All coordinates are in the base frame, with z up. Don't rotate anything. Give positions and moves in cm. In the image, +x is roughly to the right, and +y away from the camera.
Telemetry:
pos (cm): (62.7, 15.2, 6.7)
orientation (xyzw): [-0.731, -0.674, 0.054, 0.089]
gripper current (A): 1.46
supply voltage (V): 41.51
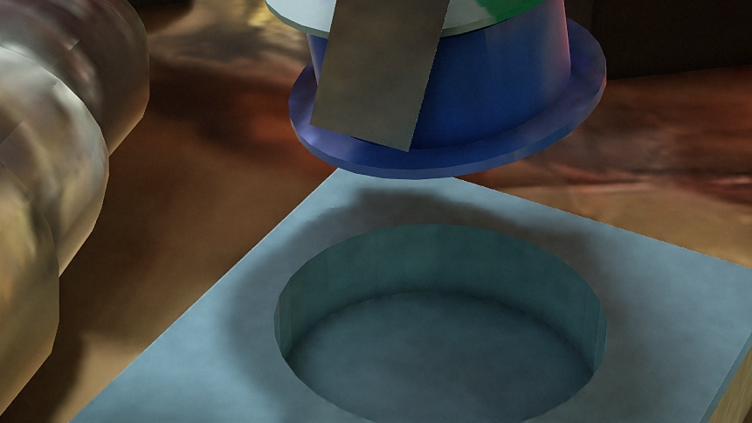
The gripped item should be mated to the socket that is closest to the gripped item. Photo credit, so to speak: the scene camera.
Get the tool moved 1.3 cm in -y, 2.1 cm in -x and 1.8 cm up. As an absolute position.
(60.6, 13.9, 8.5)
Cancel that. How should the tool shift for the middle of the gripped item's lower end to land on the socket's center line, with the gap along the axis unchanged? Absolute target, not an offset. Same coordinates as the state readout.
(62.8, 12.8, 6.7)
